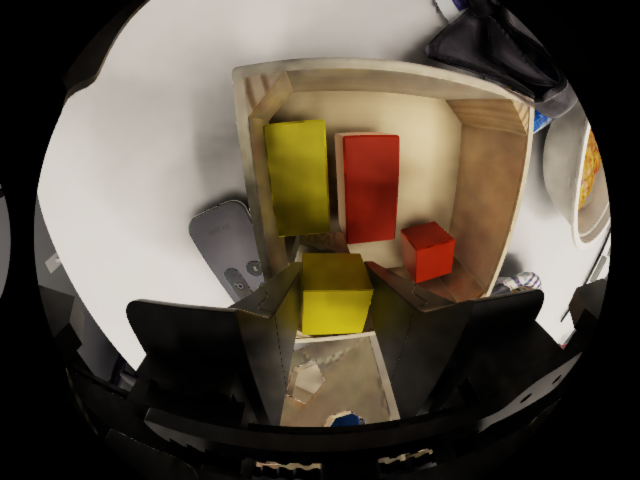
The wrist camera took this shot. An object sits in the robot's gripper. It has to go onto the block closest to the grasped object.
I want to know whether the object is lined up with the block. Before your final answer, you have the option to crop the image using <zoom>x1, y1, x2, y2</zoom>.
<zoom>250, 210, 390, 350</zoom>
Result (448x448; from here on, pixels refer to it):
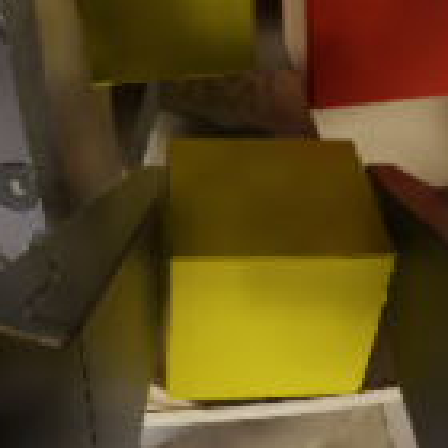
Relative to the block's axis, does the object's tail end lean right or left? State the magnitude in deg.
0°
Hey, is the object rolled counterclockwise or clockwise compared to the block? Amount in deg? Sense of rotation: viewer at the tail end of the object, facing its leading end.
Counterclockwise, 13°
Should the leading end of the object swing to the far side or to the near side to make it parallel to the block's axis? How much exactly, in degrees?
Far side, 2°
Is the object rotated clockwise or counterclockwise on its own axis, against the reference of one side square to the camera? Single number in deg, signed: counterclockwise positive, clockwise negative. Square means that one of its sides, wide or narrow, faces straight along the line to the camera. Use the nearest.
-13
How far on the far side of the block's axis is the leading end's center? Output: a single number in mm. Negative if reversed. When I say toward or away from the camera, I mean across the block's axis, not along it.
-3.8
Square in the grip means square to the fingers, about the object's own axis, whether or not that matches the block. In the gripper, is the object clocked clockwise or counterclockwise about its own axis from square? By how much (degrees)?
Clockwise, 3°
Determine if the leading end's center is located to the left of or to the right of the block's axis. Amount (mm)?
Right, 5.3 mm
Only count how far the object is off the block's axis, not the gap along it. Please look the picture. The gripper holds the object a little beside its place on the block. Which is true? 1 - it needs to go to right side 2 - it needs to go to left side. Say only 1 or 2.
2
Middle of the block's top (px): (220, 194)
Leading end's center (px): (253, 211)
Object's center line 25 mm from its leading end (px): (273, 324)
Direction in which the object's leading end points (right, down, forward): [-0.08, -0.50, 0.86]
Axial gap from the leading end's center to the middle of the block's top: 11.0 mm
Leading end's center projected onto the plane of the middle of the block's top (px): (247, 172)
